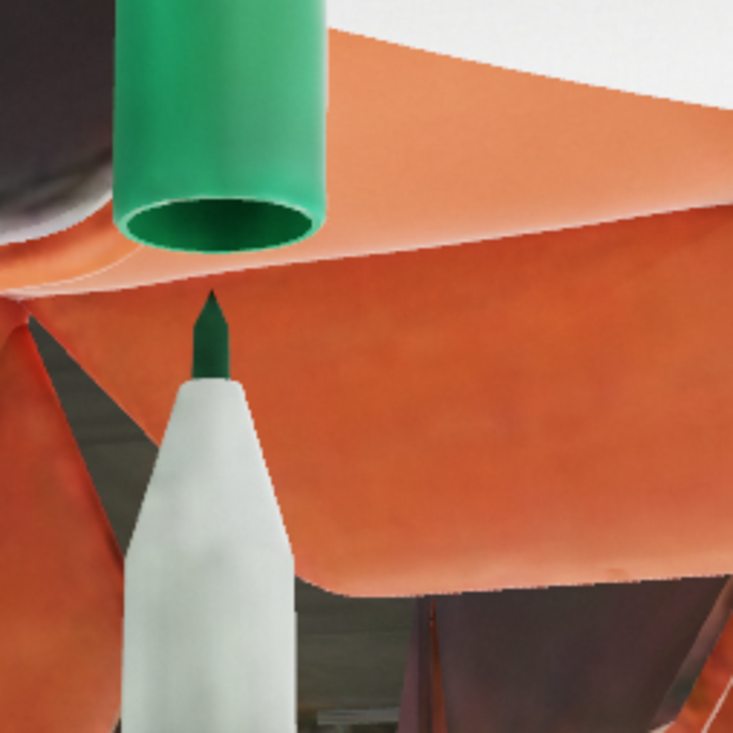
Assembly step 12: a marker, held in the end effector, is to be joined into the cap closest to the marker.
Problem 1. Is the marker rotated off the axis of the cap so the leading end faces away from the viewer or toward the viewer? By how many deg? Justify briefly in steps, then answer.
If it were straight, the marker would be seen about 74° from end-on
It's seen about 75° from end-on
Its tail end leans 75 - 74 = 1° away from the viewer, so its leading end points toward the viewer
Final answer: Toward, 1 deg
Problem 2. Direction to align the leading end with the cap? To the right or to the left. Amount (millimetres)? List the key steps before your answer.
Leading end at [211, 288], cap at [219, 225]
Gap along the axis ≈ 3.8 mm
Pushed straight in, it lands at [212, 215]
Its miss has a component of 7.0 px to the left
Scale that way ≈ 19.96 px/mm
Offset = 7.0 / 19.96 = 0.4 mm
Final answer: Right, 0.4 mm
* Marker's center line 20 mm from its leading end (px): [208, 680]
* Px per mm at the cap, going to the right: 19.9
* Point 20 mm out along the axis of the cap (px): [215, 610]
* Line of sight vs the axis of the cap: 73 deg
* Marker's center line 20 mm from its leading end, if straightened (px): [208, 679]
